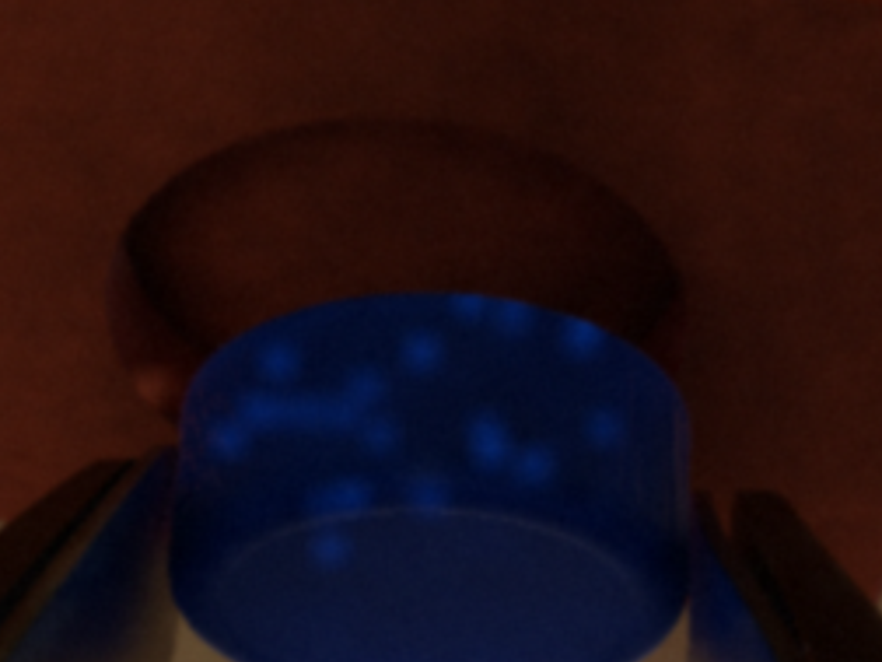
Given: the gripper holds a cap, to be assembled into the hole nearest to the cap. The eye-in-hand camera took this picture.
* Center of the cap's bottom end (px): (437, 431)
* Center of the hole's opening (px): (398, 327)
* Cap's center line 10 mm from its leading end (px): (430, 581)
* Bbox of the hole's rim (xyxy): [105, 116, 687, 505]
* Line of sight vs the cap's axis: 59.6 degrees
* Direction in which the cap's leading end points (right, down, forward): [-0.01, -0.81, 0.58]
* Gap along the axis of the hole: 8.3 mm
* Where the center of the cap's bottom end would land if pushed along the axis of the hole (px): (444, 328)

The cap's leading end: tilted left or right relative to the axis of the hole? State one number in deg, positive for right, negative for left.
-1.2

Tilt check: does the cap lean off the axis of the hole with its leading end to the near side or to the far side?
Near side

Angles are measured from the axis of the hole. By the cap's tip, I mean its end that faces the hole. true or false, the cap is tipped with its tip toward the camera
true
